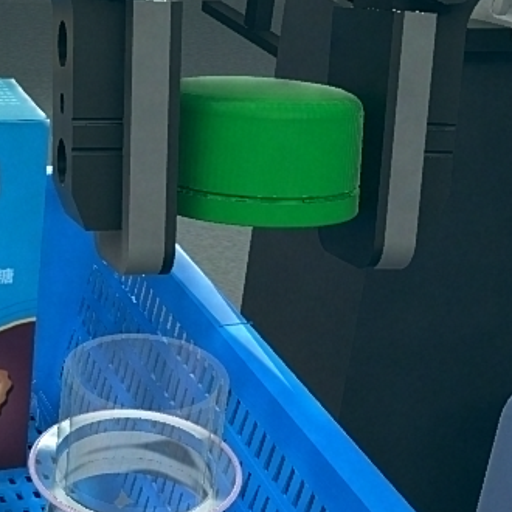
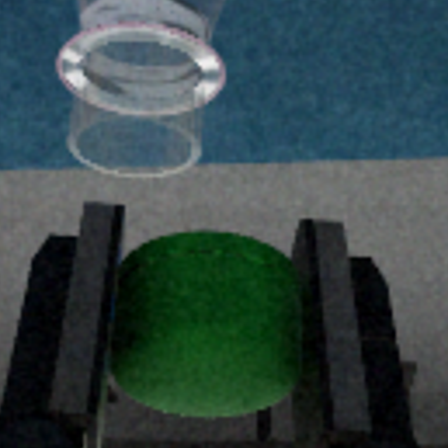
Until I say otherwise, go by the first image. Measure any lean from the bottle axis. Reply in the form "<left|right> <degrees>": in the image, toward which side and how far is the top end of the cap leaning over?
left 4
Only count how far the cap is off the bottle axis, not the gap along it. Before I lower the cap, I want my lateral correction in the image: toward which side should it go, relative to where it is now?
The left.
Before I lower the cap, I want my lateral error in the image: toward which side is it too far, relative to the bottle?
The right.
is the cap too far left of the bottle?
no
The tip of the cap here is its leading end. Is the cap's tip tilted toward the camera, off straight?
Yes.
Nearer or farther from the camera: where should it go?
nearer
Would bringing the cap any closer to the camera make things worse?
No
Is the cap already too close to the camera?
No
